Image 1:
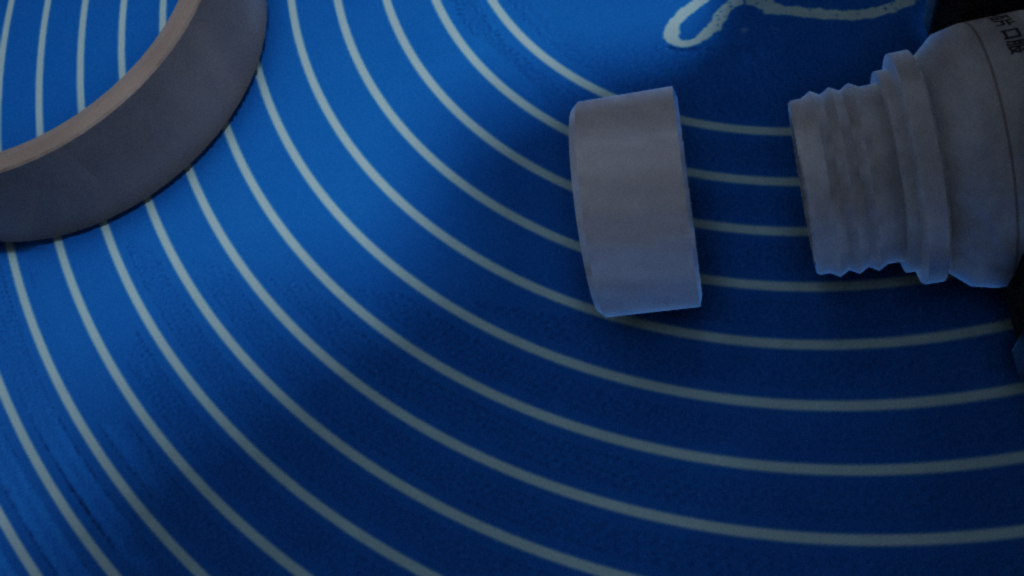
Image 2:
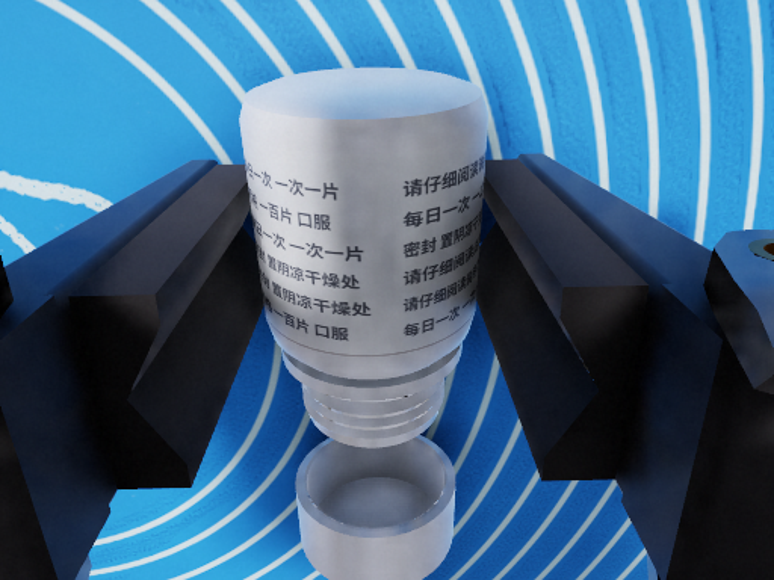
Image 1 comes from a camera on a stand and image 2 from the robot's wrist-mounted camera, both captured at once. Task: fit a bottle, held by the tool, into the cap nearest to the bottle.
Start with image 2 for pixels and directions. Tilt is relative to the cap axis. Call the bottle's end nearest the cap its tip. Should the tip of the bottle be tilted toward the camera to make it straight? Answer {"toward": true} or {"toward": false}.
{"toward": true}
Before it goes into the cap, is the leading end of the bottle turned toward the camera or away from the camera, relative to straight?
away
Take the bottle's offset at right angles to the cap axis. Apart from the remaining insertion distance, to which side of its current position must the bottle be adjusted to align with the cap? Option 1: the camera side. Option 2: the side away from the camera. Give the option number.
1
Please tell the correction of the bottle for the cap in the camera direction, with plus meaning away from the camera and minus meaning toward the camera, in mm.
-1.9 mm
